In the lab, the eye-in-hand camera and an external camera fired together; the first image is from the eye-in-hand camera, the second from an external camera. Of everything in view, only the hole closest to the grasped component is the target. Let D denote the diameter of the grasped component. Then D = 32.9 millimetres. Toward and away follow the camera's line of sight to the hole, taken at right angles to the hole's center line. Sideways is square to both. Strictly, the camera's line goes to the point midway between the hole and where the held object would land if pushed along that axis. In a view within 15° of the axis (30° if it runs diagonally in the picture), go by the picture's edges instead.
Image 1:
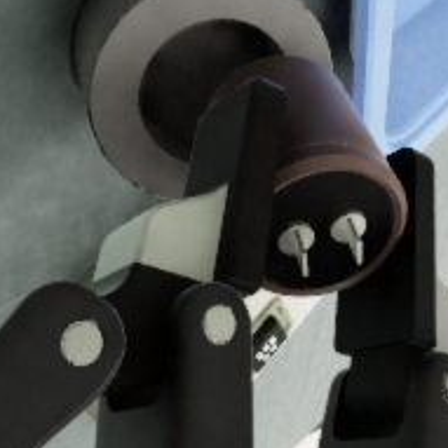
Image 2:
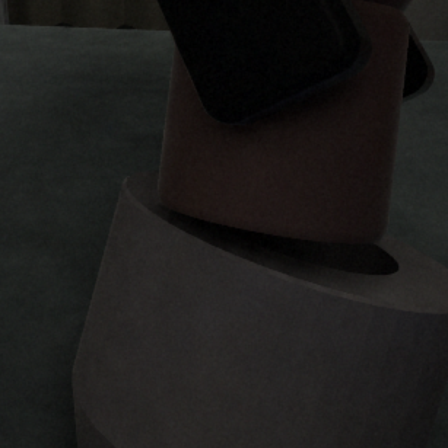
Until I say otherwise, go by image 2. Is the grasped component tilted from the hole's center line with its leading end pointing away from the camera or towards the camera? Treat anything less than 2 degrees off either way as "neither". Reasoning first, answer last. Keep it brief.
If it were straight, the grasped component would be seen about 78° from end-on
It's seen about 82° from end-on
Its back end leans 82 - 78 = 4° away from the camera, so its leading end points towards the camera
=> towards
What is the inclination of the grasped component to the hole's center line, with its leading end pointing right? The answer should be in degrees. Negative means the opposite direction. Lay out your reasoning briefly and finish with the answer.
Leading end at (266, 217)
10 mm back along its center line: (273, 151)
If it were straight, that would be at (284, 154)
The difference has a component of 11.1 px left
At about 7.1 px/mm, that's 11.1 / 7.1 = 1.6 mm
Its back end leans asin(1.6 / 10) = 9° that way, so its leading end points right
=> 9
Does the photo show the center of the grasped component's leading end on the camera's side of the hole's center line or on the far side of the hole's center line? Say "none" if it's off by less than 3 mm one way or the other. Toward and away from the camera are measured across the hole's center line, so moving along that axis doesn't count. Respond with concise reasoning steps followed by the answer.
Image 2: leading end at (266, 217), hole at (286, 227)
Image 1: leading end at (276, 118), hole at (218, 94)
Let g be the gap along the axis, d the offset away from image 2's camera, and s the offset to the right in image 2
s ≈ -3.2 mm
In image 2 it looks 0.5 mm out along the axis: 0.98 g + 0.22 d = 0.5
In image 1 it looks 7.8 mm across the axis (right is positive): -0.75 d + 0.66 s = 7.8
Solving: g = 3.5 mm, d = -13.2 mm
=> camera's side
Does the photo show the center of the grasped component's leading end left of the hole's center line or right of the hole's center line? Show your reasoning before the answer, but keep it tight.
Leading end at (266, 217), hole at (286, 227)
Gap along the axis ≈ 3.5 mm
Pushed straight in, it lands at (260, 239)
Its miss has a component of 21.9 px left
Scale that way ≈ 6.82 px/mm
Offset = 21.9 / 6.82 = 3.2 mm
=> left
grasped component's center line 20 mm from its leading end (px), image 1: (297, 171)
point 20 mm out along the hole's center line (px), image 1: (243, 132)
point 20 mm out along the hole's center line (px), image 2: (319, 112)
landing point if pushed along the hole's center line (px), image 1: (271, 112)
